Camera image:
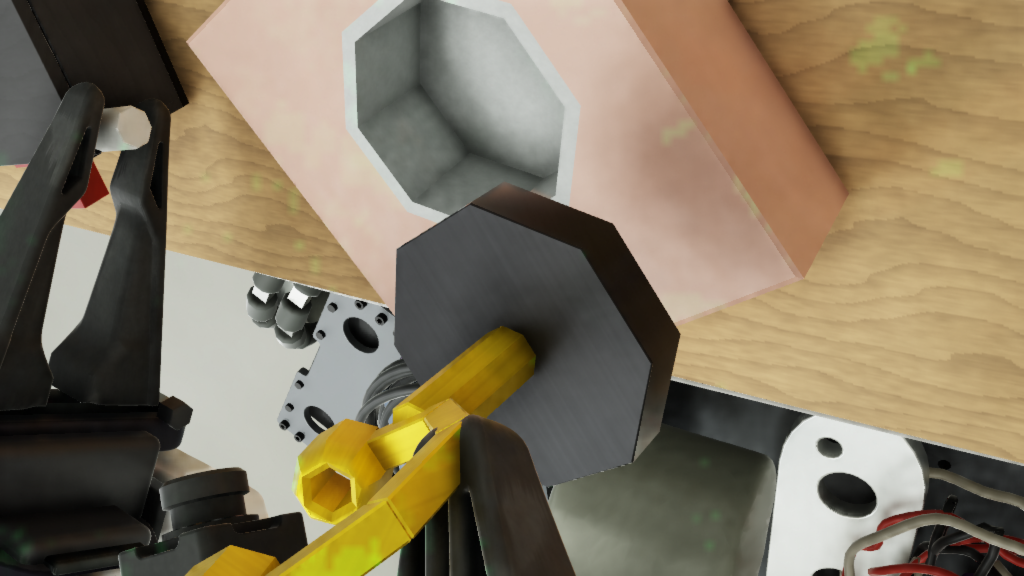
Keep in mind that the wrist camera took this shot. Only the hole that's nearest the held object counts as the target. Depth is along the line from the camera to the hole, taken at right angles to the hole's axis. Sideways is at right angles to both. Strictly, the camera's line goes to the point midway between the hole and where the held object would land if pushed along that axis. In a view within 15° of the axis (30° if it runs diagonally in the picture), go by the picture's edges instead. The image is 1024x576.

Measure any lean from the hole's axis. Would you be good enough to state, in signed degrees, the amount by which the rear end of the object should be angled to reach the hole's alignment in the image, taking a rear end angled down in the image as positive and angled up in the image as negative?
+7°
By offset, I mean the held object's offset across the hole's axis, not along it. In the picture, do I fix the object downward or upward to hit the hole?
Fix it upward in the picture.
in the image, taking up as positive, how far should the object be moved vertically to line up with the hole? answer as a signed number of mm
+37.6 mm
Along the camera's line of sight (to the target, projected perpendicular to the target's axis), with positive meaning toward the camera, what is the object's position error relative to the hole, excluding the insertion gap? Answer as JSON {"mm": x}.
{"mm": 17.7}
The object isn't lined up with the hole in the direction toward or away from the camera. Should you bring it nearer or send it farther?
Farther
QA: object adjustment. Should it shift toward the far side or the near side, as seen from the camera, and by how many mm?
Far side, 17.7 mm
